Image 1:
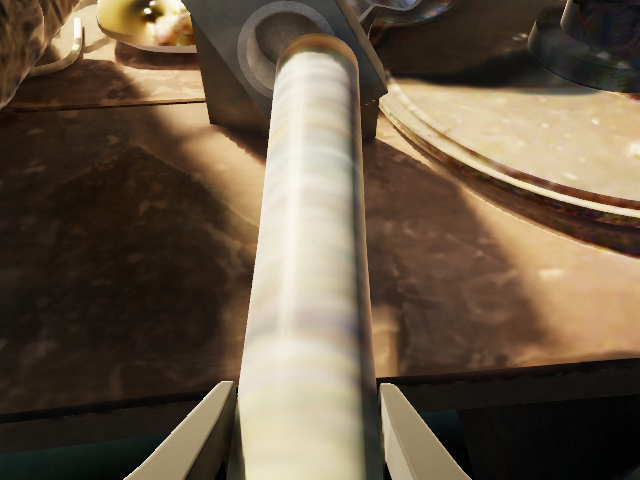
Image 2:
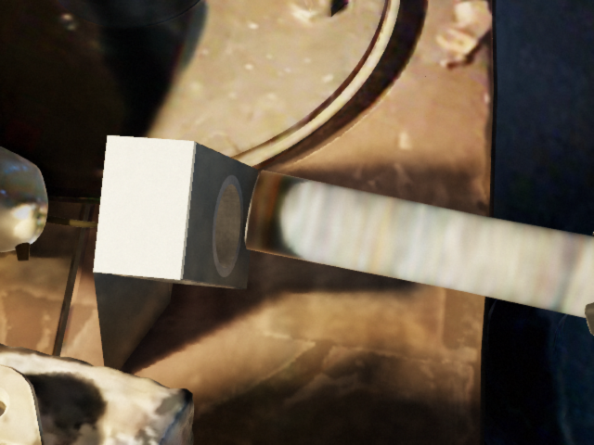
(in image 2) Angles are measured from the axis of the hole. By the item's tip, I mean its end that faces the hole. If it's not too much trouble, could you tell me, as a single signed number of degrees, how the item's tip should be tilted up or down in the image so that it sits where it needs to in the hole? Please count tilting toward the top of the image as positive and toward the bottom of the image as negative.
-7°
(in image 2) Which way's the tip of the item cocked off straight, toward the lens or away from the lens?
Toward
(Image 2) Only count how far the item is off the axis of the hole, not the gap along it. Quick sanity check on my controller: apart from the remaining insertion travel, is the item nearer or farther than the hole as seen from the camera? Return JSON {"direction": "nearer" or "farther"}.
{"direction": "farther"}
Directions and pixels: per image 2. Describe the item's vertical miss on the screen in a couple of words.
Too far up
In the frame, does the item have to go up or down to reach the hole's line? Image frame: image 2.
It has to go down in the frame.
